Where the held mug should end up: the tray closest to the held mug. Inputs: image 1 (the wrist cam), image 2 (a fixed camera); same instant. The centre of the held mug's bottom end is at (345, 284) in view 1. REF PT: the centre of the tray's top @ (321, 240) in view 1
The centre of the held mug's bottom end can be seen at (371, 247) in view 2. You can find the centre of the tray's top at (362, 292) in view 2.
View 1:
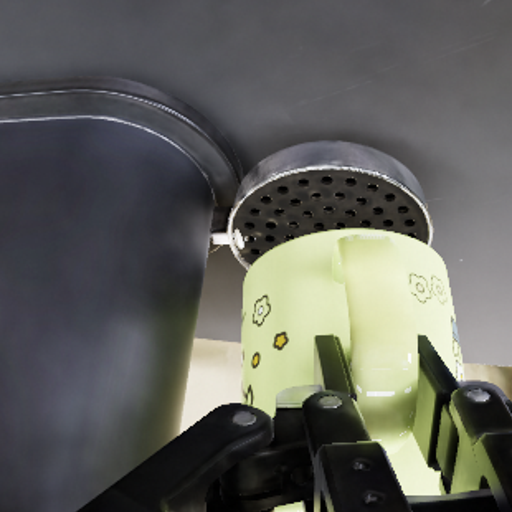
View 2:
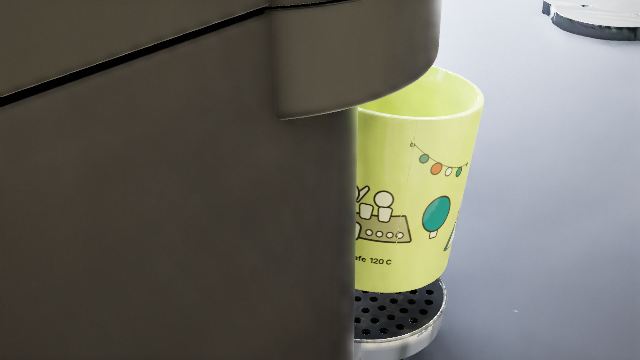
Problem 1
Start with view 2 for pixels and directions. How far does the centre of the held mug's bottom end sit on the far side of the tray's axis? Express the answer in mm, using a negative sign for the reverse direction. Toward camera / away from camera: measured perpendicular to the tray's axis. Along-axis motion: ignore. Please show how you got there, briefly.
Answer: View 2: leading end at (371, 247), tray at (362, 292)
View 1: leading end at (345, 284), tray at (321, 240)
Let g be the gap along the axis, d the offset away from view 2's camera, and s the offset to the right in view 2
s ≈ 4.5 mm
In view 2 it looks 24.3 mm out along the axis: 0.8 g + 0.61 d = 24.3
In view 1 it looks 17.8 mm out along the axis: 0.79 g - 0.33 d + 0.52 s = 17.8
Solving: g = 23.4 mm, d = 9.2 mm
So: 9.2
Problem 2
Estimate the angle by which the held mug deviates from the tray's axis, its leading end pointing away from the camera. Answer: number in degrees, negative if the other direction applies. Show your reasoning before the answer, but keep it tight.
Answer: If it were straight, the held mug would be seen about 56° from end-on
It's seen about 58° from end-on
Its rear end leans 58 - 56 = 2° away from the camera, so its leading end points toward the camera
So: -2
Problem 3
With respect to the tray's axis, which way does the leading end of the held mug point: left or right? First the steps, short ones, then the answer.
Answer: Leading end at (371, 247)
50 mm back along its center line: (384, 167)
If it were straight, that would be at (374, 167)
The difference has a component of 10.0 px right
At about 1.94 px/mm, that's 10.0 / 1.94 = 5.2 mm
Its rear end leans asin(5.2 / 50) = 6° that way, so its leading end points left
So: left
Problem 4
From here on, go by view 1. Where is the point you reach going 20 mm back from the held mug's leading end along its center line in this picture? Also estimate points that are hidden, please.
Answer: (348, 328)
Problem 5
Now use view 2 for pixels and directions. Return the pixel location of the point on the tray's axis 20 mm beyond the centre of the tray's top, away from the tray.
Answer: (362, 262)
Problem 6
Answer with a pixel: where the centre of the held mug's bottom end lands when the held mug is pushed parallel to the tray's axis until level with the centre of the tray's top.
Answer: (370, 282)
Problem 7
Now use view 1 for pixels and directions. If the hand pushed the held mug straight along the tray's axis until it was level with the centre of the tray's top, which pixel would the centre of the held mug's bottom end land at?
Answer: (345, 239)
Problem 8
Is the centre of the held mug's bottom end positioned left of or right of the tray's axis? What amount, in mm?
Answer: right, 10.4 mm
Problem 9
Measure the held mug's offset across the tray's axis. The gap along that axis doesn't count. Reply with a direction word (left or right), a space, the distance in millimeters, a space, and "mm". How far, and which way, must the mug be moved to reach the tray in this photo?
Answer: left 10.4 mm
